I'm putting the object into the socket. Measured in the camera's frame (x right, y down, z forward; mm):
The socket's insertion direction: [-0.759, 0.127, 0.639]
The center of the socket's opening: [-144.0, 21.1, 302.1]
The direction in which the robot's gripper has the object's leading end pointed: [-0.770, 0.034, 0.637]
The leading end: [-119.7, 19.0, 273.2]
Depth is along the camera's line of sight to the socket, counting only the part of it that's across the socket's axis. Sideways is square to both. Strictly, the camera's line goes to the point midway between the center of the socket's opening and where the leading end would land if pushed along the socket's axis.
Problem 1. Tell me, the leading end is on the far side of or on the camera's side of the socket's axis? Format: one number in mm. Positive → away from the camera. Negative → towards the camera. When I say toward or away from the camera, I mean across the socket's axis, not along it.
-7
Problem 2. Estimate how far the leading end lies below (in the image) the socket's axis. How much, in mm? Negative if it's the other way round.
2
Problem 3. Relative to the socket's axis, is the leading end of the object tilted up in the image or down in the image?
Up
